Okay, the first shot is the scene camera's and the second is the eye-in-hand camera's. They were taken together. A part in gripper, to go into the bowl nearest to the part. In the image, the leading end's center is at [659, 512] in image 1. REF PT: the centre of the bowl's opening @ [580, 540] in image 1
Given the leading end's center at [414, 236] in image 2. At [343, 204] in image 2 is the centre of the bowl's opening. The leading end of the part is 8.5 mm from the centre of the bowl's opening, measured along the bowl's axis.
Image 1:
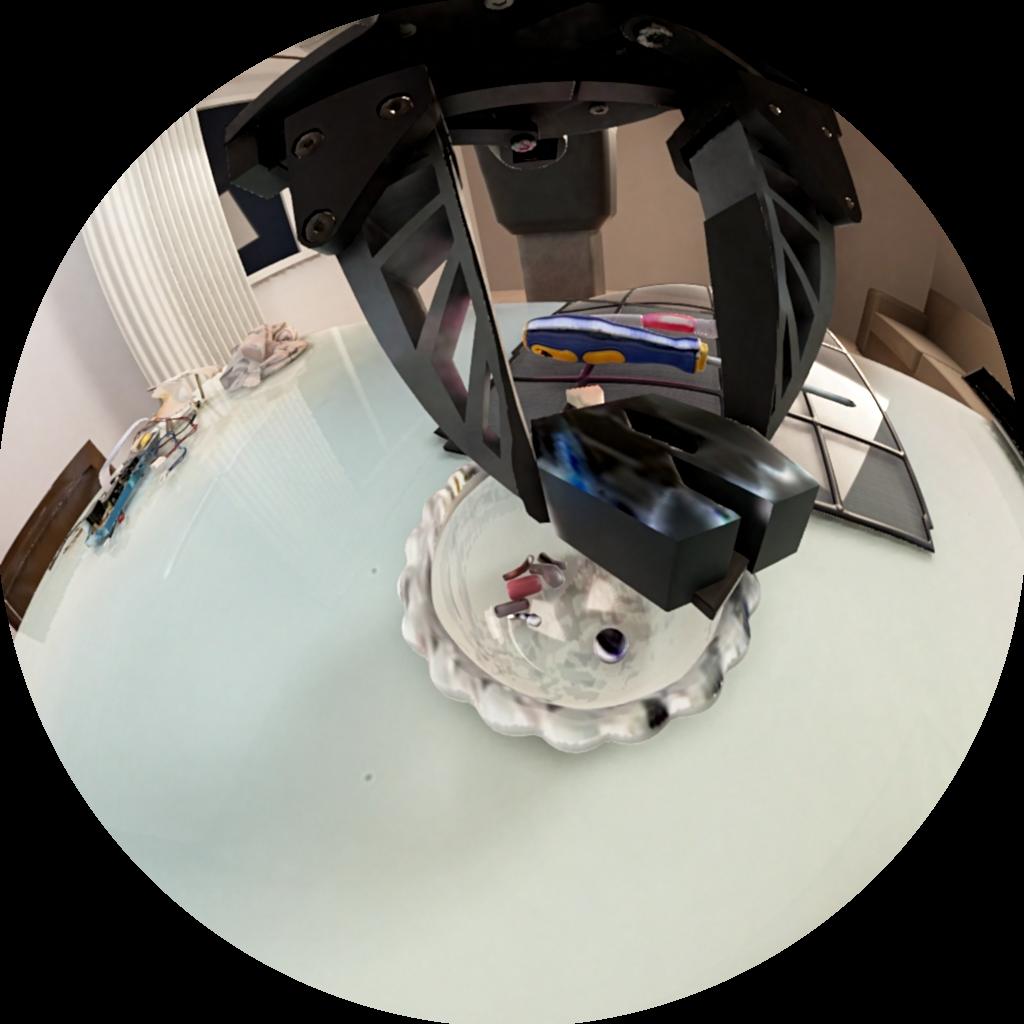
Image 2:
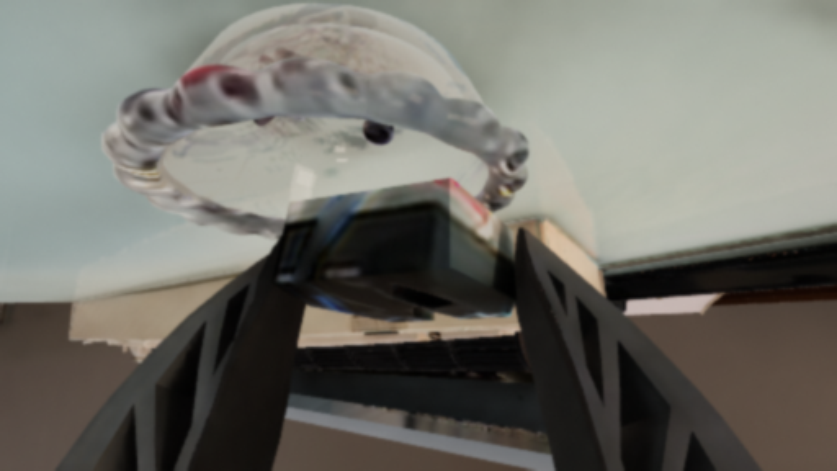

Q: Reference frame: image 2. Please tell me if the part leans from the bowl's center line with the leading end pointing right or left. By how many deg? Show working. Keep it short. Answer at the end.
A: Leading end at [414, 236]
10 mm back along its center line: [414, 276]
If it were straight, that would be at [416, 277]
The difference has a component of 2.1 px left
At about 4.21 px/mm, that's 2.1 / 4.21 = 0.5 mm
Its tail end leans asin(0.5 / 10) = 3° that way, so its leading end points right
So: Right, 3 deg

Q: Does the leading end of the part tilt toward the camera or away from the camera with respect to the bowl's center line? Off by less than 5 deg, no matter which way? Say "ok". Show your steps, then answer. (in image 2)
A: If it were straight, the part would be seen about 77° from end-on
It's seen about 67° from end-on
Its tail end leans 77 - 67 = 10° toward the camera, so its leading end points away from the camera
So: Away
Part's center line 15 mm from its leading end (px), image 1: [664, 452]
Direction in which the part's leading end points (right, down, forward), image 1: [0.18, 0.77, 0.62]
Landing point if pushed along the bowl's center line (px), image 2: [413, 203]
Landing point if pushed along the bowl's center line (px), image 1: [653, 536]
